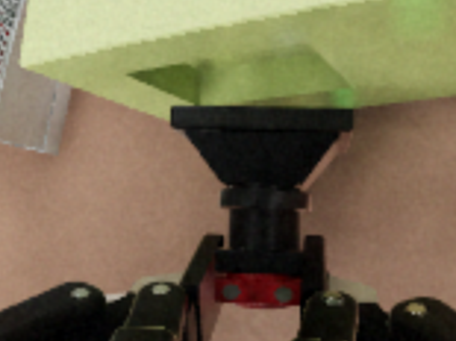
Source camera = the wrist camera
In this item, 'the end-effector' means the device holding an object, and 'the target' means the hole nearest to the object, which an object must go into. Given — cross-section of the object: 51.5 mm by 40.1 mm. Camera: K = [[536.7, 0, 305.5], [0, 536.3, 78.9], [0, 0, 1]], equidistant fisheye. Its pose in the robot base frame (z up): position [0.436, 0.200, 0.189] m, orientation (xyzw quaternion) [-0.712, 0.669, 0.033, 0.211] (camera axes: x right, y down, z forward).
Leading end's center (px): (267, 120)
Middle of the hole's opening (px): (243, 80)
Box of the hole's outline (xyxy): [122, 42, 353, 106]
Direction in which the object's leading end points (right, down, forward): [0.02, -0.96, 0.29]
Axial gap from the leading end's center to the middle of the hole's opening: 10.1 mm
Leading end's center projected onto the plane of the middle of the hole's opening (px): (266, 89)
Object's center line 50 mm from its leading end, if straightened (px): (272, 283)

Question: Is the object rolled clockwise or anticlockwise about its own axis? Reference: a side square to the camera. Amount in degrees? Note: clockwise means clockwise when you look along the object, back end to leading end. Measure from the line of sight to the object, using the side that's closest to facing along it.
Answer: Anticlockwise, 6 degrees

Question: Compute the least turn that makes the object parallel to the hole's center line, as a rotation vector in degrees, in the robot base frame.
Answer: [0, -1, 3]

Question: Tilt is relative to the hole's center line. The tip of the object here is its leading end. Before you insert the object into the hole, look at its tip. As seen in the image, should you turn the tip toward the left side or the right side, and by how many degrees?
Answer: The left side, 3 degrees

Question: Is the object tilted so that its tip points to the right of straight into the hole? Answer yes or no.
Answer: yes

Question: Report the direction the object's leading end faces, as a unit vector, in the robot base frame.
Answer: [0.99, 0.10, -0.03]

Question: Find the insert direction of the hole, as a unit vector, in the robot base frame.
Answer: [0.99, 0.15, 0.00]

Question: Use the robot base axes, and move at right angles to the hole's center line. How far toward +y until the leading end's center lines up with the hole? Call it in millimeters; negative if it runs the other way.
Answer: 2.6

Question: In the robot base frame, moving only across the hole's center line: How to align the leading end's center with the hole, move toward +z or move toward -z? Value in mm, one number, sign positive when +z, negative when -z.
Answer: 11.6

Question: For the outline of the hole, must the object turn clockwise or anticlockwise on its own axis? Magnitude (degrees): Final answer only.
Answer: Anticlockwise, 17 degrees

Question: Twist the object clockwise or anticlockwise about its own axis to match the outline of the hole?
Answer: Anticlockwise

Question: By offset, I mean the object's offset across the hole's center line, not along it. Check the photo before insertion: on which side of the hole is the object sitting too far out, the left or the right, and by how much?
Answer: The right, 7.2 mm

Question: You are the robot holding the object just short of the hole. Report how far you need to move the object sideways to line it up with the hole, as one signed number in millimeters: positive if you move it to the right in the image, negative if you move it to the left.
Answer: -7.2 mm

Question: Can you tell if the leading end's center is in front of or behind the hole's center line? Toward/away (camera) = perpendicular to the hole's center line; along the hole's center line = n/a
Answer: Behind
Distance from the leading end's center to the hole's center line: 11.9 mm
